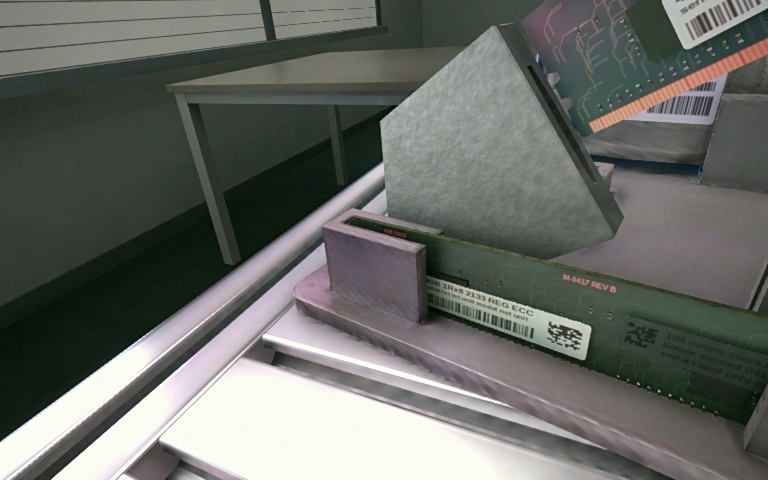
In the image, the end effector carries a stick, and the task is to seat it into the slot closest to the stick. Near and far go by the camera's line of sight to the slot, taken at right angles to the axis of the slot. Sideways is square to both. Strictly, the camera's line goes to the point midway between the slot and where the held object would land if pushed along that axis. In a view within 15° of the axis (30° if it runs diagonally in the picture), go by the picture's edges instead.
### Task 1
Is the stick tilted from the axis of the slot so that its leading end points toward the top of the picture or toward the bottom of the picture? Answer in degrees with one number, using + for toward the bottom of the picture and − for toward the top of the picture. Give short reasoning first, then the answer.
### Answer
Leading end at [552, 80]
20 mm back along its center line: [642, 25]
If it were straight, that would be at [643, 20]
The difference has a component of 3.9 px toward the bottom of the picture
At about 5.11 px/mm, that's 3.9 / 5.11 = 0.8 mm
Its back end leans asin(0.8 / 20) = 2° that way, so its leading end points toward the top of the picture
Final answer: -2
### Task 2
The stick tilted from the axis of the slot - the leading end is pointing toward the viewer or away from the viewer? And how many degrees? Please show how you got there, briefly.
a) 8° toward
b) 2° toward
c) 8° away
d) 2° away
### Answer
Leading end at [552, 80]
20 mm back along its center line: [642, 25]
If it were straight, that would be at [643, 20]
The difference has a component of 2.5 px toward the viewer
At about 0.85 px/mm, that's 2.5 / 0.85 = 2.9 mm
Its back end leans asin(2.9 / 20) = 8° that way, so its leading end points away from the viewer
Final answer: c
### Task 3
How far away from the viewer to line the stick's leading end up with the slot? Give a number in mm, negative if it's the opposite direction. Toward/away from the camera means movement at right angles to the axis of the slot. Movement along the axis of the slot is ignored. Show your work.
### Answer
Leading end at [552, 80], slot at [563, 124]
Gap along the axis ≈ 3.0 mm
Pushed straight in, it lands at [541, 87]
Its miss has a component of 0.6 px toward the viewer
Scale that way ≈ 1.52 px/mm
Offset = 0.6 / 1.52 = 0.4 mm
Final answer: +0.4
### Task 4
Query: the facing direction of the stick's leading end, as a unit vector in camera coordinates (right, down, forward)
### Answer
[-0.55, 0.23, 0.81]
